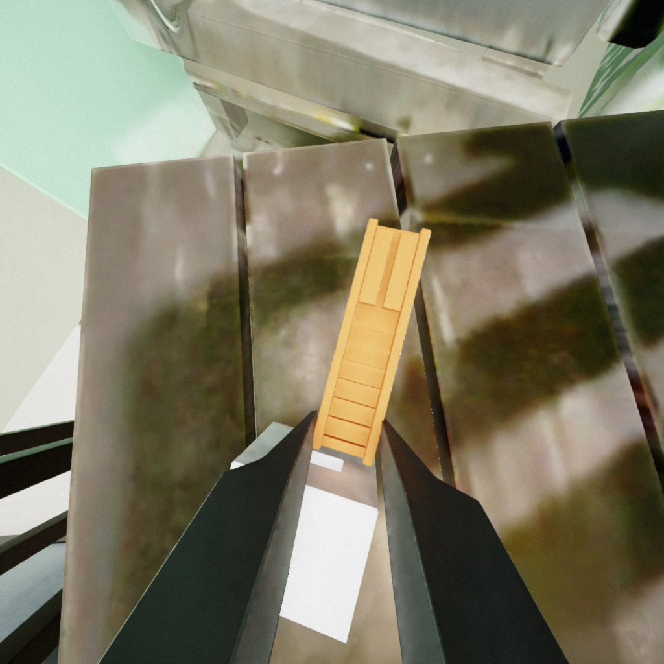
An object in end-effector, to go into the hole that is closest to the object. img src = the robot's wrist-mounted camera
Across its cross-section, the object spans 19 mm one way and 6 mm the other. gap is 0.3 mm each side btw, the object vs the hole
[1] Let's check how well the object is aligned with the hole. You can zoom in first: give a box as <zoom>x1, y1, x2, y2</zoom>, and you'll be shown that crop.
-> <zoom>190, 220, 550, 580</zoom>
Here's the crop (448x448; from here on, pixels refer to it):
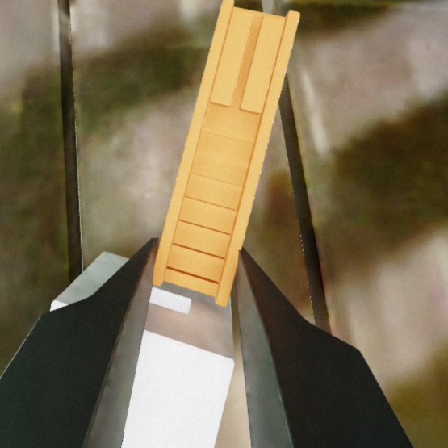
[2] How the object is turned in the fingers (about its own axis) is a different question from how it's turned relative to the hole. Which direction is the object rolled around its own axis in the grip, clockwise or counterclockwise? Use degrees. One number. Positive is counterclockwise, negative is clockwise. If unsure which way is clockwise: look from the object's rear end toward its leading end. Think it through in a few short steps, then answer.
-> Across its leading end, its midline runs from (151, 279) to (226, 302)
Square in the fingers, that would run from (151, 279) to (226, 301)
So it's rolled about 2° clockwise
Answer: -2
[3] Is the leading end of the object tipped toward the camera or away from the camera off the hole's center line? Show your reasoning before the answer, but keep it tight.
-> If it were straight, the object would be seen about 62° from end-on
It's seen about 66° from end-on
Its rear end leans 66 - 62 = 4° away from the camera, so its leading end points toward the camera
Answer: toward
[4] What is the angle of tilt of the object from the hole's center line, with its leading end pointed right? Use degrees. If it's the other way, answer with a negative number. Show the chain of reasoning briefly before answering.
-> Leading end at (188, 290)
50 mm back along its center line: (238, 94)
If it were straight, that would be at (235, 90)
The difference has a component of 4.7 px right
At about 4.15 px/mm, that's 4.7 / 4.15 = 1.1 mm
Its rear end leans asin(1.1 / 50) = 1° that way, so its leading end points left
Answer: -1
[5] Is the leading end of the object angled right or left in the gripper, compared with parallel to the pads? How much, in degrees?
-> left, 11 deg
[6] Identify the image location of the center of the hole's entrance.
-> (152, 294)
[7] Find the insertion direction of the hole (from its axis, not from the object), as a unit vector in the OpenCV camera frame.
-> [-0.22, 0.97, 0.05]
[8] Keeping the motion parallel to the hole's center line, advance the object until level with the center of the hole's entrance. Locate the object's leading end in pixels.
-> (184, 305)
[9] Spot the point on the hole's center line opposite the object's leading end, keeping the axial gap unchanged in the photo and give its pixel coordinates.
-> (155, 280)
